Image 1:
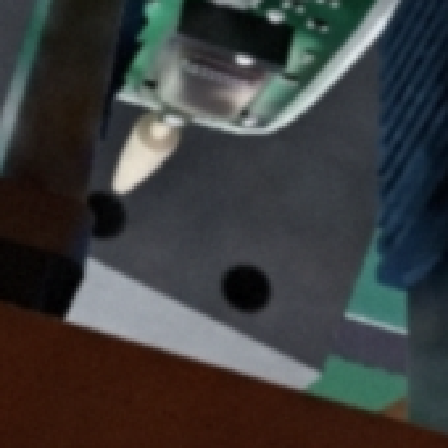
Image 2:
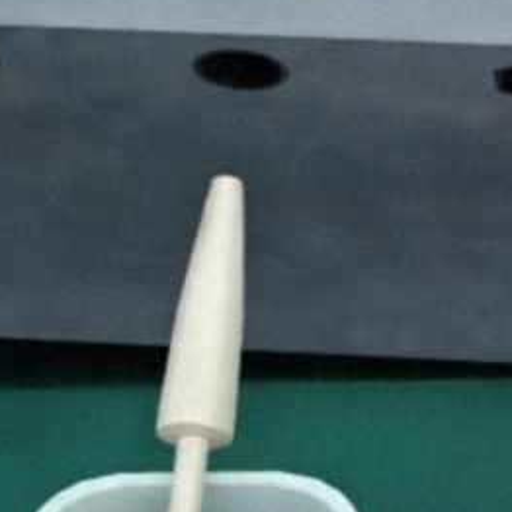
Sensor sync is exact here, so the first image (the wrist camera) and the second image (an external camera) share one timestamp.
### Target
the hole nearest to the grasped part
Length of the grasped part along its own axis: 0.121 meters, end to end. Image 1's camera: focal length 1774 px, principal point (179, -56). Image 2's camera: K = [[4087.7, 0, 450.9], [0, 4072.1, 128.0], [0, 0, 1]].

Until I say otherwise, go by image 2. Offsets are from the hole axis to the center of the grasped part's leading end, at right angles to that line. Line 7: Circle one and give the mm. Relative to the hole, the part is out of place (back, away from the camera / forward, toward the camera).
Back, away from the camera, 2.0 mm
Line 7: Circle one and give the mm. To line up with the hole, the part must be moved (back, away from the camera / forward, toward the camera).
Forward, toward the camera, 2.0 mm
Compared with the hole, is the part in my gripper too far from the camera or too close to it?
It's too far from the camera.
